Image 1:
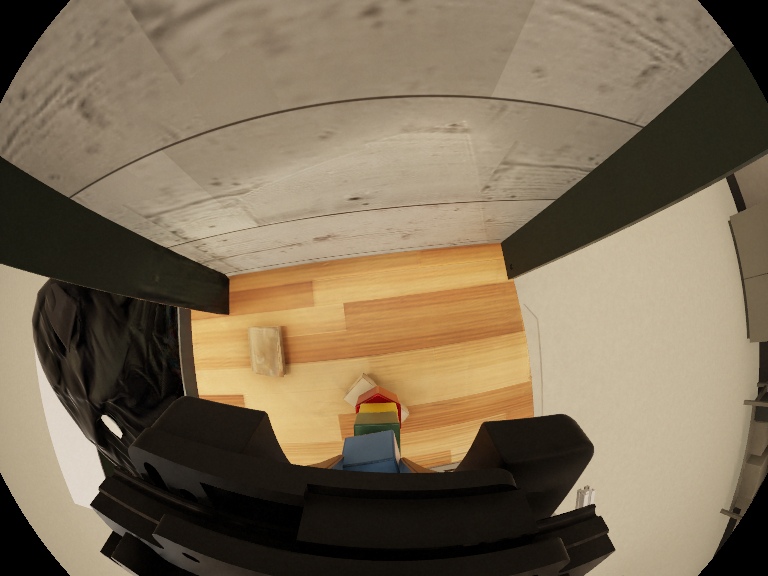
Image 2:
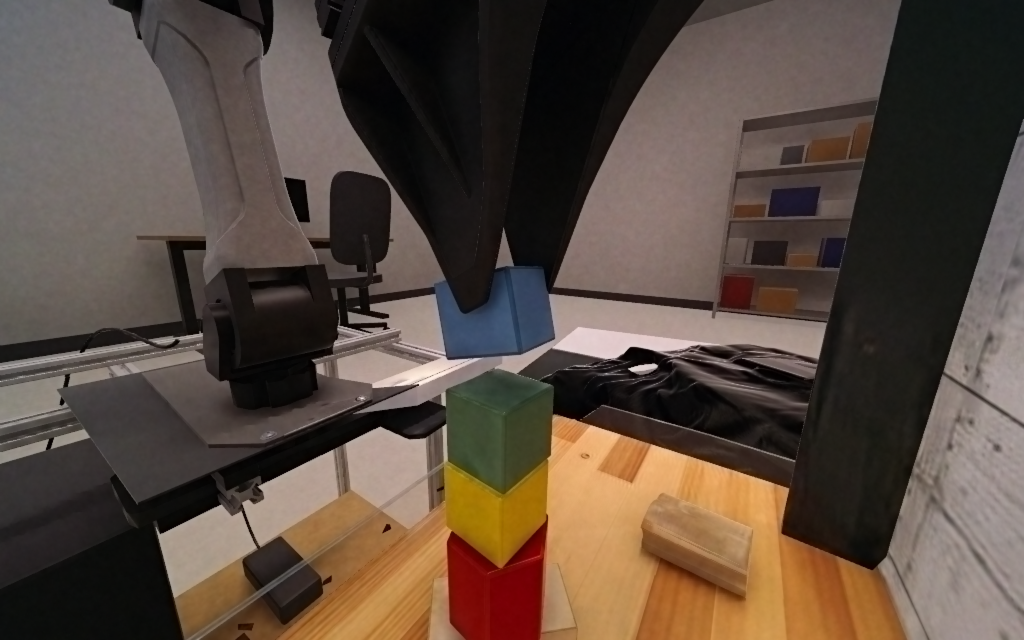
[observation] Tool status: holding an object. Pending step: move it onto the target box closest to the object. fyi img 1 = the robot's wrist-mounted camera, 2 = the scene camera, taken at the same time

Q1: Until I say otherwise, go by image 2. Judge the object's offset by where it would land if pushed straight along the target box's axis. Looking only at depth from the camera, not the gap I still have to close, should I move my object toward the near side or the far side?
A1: Toward the near side.
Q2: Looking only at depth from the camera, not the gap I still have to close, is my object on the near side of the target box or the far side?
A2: It's on the far side.
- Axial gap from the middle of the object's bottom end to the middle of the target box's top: 13.7 mm
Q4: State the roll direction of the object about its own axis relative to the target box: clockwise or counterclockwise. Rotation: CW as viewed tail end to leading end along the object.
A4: Counterclockwise
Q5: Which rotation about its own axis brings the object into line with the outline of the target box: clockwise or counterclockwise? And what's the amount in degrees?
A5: Clockwise, 11 deg
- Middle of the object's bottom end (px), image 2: (503, 349)
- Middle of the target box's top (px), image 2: (500, 386)
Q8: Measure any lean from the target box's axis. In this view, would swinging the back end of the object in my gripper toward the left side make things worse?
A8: Yes
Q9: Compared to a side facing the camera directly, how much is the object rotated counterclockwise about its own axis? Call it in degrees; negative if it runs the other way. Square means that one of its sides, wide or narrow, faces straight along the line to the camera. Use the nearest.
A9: -32
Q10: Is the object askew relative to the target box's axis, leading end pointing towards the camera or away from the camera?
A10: Towards
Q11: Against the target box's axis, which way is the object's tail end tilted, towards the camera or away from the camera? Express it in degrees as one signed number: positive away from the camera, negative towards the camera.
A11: 10
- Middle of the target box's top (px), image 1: (377, 444)
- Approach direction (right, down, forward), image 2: [-0.01, 0.97, 0.22]
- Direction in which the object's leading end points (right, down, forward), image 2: [0.16, 0.99, 0.05]
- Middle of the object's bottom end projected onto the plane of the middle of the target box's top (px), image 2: (503, 385)
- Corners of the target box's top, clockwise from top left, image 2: (444, 388), (498, 367), (555, 385), (504, 413)
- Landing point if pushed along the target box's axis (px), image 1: (374, 445)
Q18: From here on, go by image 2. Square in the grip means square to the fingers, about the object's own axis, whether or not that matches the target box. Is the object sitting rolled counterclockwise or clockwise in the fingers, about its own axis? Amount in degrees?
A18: Counterclockwise, 16 deg
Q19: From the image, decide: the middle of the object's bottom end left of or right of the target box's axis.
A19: Right
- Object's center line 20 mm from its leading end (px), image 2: (494, 295)
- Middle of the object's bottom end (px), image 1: (374, 453)
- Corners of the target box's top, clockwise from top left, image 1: (353, 424), (399, 423), (400, 463), (355, 464)
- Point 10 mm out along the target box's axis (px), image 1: (377, 450)
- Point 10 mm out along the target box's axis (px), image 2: (501, 360)
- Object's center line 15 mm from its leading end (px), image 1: (374, 469)
